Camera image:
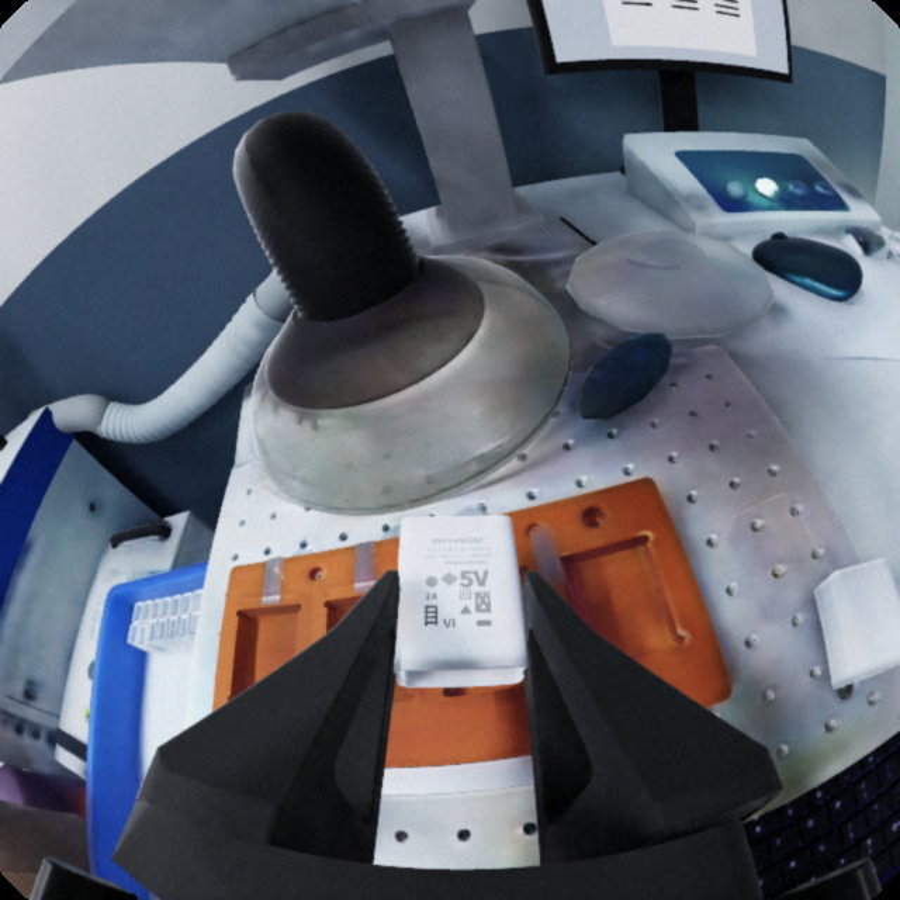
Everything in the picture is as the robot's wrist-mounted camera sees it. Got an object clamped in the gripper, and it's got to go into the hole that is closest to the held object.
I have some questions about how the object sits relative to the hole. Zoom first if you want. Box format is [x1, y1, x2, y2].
[340, 490, 610, 760]
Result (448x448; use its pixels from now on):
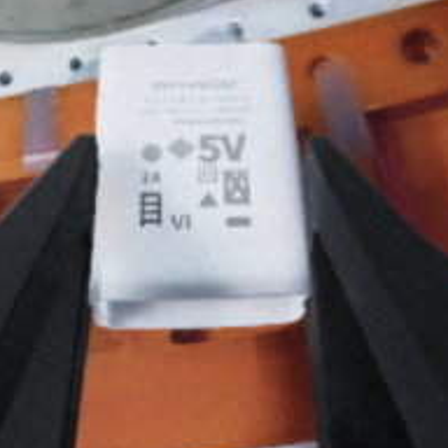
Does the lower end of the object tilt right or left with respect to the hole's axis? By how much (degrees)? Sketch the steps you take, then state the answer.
Lower end at (194, 209)
20 mm back along its center line: (197, 166)
If it were straight, that would be at (165, 172)
The difference has a component of 30.7 px right
At about 6.03 px/mm, that's 30.7 / 6.03 = 5.1 mm
Its top leans asin(5.1 / 20) = 15° that way, so its lower end points left
So: 15° left
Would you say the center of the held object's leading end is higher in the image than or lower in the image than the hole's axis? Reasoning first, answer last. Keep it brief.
Lower end at (194, 209), hole at (244, 233)
Gap along the axis ≈ 30.3 mm
Pushed straight in, it lands at (226, 248)
Its miss has a component of 12.9 px down in the image
Scale that way ≈ 4.18 px/mm
Offset = 12.9 / 4.18 = 3.1 mm
So: lower
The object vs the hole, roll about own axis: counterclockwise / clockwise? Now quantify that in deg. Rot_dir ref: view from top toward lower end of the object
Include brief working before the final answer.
Across its lower end, its midline runs from (106, 209) to (282, 205)
Matched to the hole, that would run from (106, 215) to (281, 200)
So it's rolled about 4° clockwise
So: 4° clockwise
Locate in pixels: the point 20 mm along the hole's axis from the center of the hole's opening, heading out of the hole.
(227, 207)
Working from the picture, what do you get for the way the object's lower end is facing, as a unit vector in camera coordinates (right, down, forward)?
[0.00, 0.68, 0.74]
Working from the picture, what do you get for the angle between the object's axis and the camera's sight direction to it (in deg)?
20
